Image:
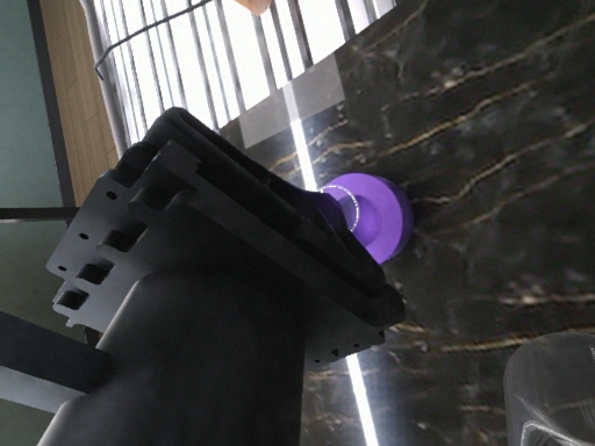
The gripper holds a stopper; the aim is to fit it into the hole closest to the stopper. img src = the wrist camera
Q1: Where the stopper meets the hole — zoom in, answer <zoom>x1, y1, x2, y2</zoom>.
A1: <zoom>280, 170, 410, 300</zoom>
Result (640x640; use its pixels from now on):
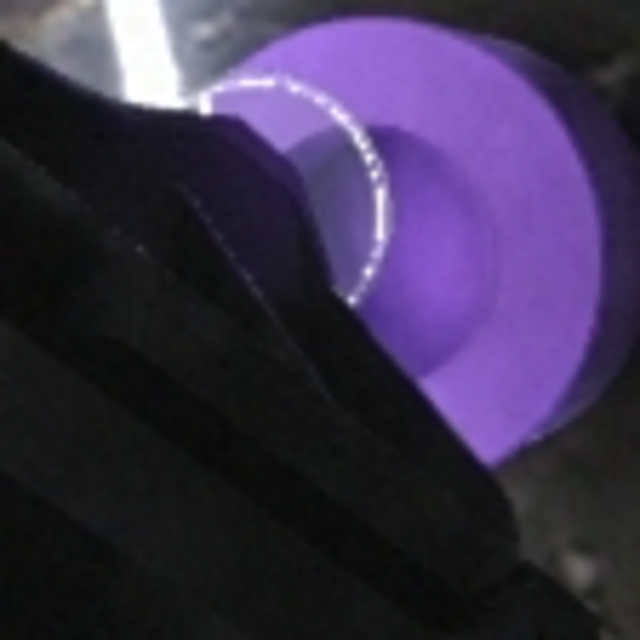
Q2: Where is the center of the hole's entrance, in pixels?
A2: (359, 257)
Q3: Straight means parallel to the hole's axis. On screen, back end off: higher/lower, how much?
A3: Lower, 8°
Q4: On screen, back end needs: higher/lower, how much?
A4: Higher, 8°
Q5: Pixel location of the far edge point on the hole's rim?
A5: (239, 269)
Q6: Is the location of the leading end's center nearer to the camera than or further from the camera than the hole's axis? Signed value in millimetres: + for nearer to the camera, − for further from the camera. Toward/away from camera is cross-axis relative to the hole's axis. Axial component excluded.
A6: -6.5
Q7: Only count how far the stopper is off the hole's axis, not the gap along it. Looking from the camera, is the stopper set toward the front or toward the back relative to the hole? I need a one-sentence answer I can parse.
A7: It is set toward the back.
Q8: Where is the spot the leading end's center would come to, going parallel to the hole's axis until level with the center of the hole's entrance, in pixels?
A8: (311, 204)
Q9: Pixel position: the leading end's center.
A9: (262, 208)
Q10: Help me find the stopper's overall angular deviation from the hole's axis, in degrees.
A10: 8 degrees
